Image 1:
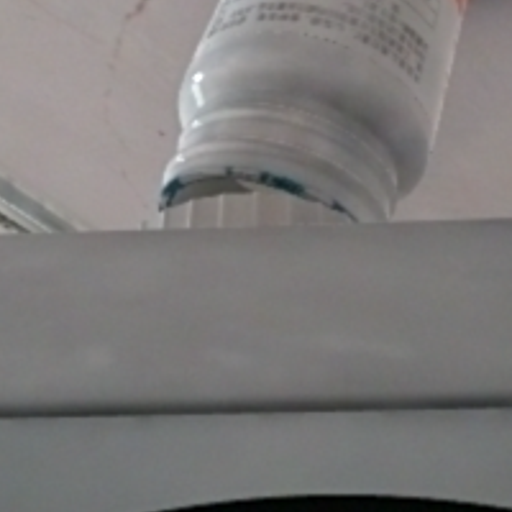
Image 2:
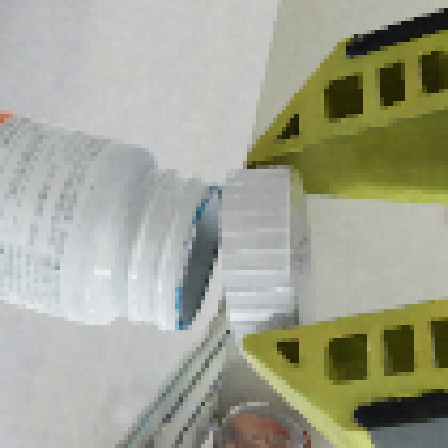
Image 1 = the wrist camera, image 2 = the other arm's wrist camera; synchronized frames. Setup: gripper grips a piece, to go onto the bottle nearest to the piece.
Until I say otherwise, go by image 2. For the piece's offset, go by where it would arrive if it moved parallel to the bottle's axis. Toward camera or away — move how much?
1.1 mm away from the camera.
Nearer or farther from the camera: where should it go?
farther
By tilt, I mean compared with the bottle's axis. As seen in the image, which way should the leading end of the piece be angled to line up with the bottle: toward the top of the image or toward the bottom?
top
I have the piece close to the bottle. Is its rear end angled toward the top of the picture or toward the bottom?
Top
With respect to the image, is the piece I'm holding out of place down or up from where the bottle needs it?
up
